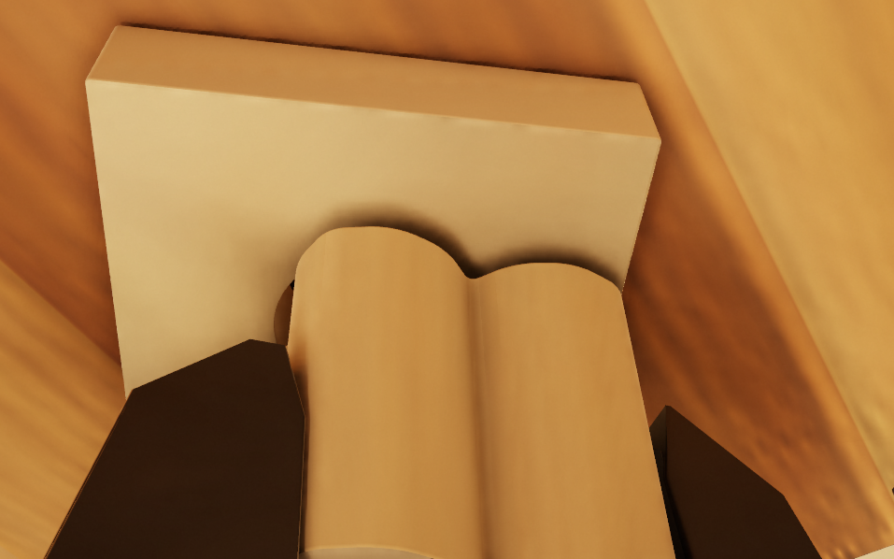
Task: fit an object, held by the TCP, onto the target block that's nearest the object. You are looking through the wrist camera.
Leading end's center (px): (438, 346)
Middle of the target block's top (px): (369, 331)
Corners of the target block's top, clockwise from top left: (82, 79), (673, 127), (567, 505), (134, 487)
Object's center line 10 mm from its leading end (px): (441, 445)
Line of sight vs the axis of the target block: 42°
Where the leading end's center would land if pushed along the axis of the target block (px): (437, 328)
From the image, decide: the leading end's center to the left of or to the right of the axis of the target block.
Right
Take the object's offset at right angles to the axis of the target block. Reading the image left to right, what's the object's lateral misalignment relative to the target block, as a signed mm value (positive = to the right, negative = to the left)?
+6 mm
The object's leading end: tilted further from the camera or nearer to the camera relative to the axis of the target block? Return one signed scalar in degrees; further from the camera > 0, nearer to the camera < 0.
-8
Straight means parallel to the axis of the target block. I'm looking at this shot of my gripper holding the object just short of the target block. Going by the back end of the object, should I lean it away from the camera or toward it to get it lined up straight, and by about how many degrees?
Toward the camera, 8°
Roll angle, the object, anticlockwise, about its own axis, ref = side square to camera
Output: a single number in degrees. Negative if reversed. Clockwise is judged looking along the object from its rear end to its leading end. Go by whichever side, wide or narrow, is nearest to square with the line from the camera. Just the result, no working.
-18
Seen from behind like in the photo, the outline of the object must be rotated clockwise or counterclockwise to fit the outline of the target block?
counterclockwise
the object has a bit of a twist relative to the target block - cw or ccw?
cw
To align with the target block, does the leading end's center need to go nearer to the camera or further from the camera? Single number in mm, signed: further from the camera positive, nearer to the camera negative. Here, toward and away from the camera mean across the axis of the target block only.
0
